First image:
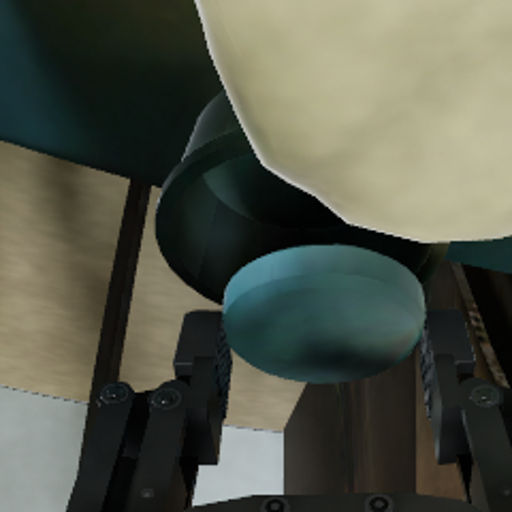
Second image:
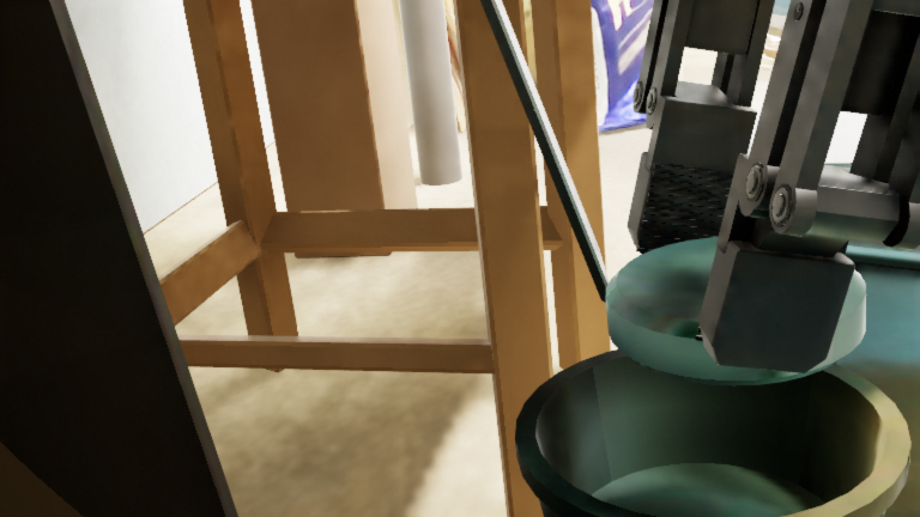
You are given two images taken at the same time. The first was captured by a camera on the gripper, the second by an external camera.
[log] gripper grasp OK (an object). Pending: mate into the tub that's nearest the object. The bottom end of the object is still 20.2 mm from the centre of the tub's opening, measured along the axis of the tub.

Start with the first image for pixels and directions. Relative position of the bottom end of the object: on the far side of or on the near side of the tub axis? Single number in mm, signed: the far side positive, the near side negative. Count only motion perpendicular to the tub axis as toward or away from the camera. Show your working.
The first image: leading end at (323, 298), tub at (302, 240)
The second image: leading end at (732, 332), tub at (703, 421)
Let g be the gap along the axis, d the offset away from the first image's camera, and s the offset to the right in the first image
s ≈ 4.8 mm
In the first image it looks 12.9 mm out along the axis: 0.78 g + 0.63 d - 0.01 s = 12.9
In the second image it looks 5.4 mm across the axis (right is positive): -0.97 d + 0.25 s = 5.4
Solving: g = 20.1 mm, d = -4.3 mm
So: -4.3
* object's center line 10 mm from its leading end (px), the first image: (324, 335)
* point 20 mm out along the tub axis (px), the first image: (302, 308)
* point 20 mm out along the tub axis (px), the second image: (701, 325)
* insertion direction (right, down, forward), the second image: [0.10, 0.93, 0.35]
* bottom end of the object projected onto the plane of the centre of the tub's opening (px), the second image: (733, 431)
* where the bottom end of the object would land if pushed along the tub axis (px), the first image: (322, 229)
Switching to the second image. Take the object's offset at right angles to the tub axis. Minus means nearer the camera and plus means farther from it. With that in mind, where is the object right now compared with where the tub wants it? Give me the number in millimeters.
-3.4 mm
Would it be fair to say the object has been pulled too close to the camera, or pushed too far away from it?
pulled
